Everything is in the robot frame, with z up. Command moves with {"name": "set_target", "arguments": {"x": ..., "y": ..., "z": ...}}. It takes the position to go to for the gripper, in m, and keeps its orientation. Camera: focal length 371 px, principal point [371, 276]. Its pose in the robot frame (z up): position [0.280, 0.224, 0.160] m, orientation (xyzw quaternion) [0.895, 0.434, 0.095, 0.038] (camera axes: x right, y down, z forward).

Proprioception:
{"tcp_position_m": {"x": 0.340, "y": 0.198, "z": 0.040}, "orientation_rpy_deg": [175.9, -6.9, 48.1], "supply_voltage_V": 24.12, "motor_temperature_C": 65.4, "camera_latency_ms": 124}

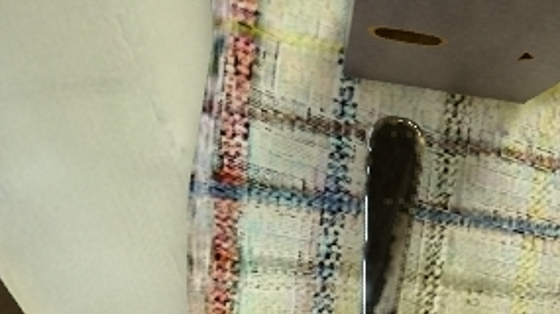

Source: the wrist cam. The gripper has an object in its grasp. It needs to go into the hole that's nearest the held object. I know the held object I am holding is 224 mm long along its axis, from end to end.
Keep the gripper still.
{"name": "set_target", "arguments": {"x": 0.340, "y": 0.198, "z": 0.040}}
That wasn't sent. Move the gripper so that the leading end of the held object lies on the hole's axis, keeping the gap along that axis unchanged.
{"name": "set_target", "arguments": {"x": 0.340, "y": 0.198, "z": 0.043}}
